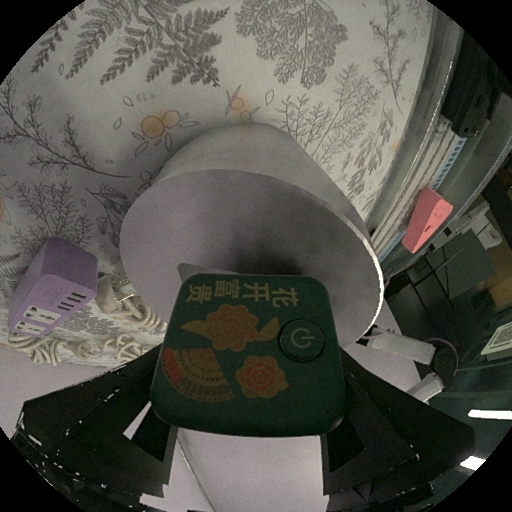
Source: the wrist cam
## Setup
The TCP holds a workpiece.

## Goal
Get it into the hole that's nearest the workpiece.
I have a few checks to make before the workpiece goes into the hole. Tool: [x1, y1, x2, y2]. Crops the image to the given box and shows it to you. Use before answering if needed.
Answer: [140, 222, 430, 512]
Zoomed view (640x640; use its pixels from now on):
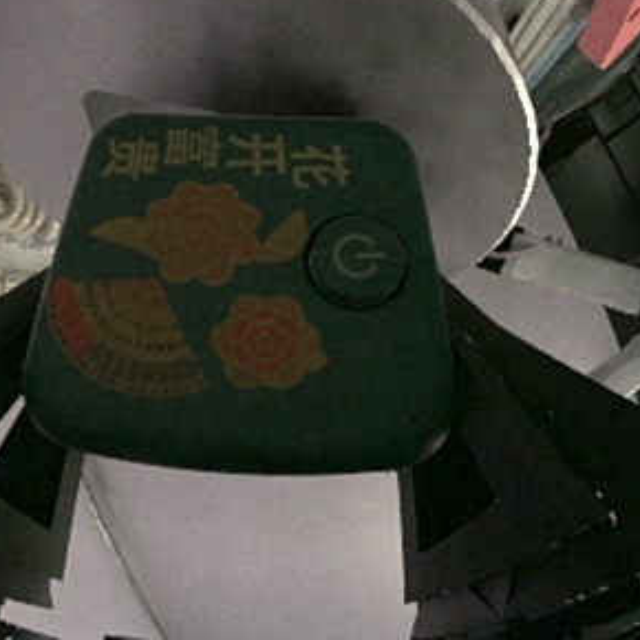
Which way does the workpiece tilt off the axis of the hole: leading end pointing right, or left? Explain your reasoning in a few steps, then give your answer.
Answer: Leading end at (253, 193)
50 mm back along its center line: (240, 429)
If it were straight, that would be at (189, 420)
The difference has a component of 51.1 px right
At about 5.89 px/mm, that's 51.1 / 5.89 = 8.7 mm
Its tail end leans asin(8.7 / 50) = 10° that way, so its leading end points left
Answer: left
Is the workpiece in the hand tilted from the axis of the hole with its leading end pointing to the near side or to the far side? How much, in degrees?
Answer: 0°
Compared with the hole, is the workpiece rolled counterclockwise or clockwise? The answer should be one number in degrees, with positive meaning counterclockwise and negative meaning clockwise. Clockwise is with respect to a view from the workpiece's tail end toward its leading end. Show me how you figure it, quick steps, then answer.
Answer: Across its leading end, its midline runs from (144, 187) to (364, 195)
Matched to the hole, that would run from (143, 186) to (363, 195)
So it's rolled about 1° counterclockwise
Answer: 1
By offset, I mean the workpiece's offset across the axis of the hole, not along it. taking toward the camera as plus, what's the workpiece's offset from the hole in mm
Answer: +12.7 mm
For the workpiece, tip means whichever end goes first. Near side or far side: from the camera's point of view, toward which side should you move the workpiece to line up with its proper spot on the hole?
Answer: Far side
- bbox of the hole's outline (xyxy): [77, 86, 353, 267]
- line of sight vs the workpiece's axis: 58°
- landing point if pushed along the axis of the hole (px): (257, 176)
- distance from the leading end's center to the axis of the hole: 15.5 mm
